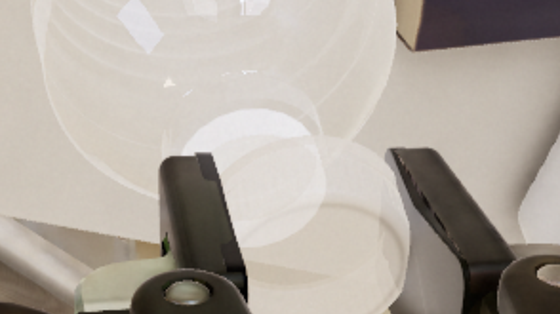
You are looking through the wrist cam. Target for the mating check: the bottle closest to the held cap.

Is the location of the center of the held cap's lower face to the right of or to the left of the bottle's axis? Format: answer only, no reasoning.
right
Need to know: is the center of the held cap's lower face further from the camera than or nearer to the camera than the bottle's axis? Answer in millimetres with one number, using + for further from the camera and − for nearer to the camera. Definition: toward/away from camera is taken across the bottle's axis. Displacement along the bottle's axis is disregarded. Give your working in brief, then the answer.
Leading end at (299, 217), bottle at (254, 193)
Gap along the axis ≈ 15.3 mm
Pushed straight on, it lands at (280, 150)
Its miss has a component of 34.7 px nearer to the camera
Scale that way ≈ 5.25 px/mm
Offset = 34.7 / 5.25 = 6.6 mm
So: -6.6
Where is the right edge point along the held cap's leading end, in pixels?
(400, 191)
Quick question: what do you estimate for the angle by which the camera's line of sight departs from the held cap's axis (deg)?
42 degrees
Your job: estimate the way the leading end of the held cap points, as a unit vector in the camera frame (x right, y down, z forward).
[-0.06, -0.65, 0.75]
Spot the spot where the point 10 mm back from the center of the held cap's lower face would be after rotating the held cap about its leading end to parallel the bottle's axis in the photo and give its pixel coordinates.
(313, 265)
